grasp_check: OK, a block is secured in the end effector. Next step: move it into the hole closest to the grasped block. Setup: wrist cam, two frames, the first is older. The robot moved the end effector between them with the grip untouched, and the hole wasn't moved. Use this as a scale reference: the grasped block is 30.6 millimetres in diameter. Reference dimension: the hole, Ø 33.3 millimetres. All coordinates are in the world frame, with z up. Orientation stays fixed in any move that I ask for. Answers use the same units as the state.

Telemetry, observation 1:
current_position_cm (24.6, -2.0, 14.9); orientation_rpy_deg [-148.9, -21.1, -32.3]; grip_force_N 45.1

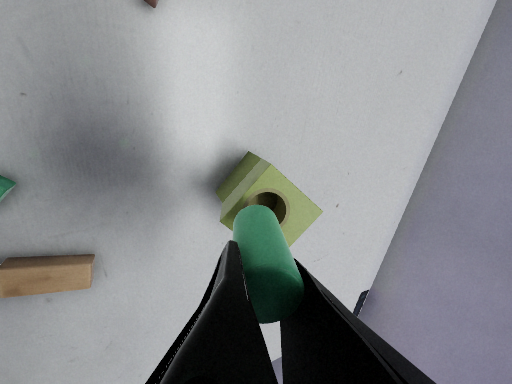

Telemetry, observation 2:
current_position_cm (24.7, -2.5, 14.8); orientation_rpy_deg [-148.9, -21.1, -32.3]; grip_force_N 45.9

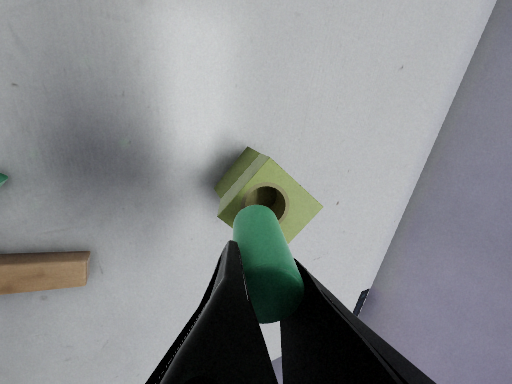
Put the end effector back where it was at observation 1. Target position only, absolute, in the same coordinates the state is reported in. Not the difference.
(24.6, -2.0, 14.9)
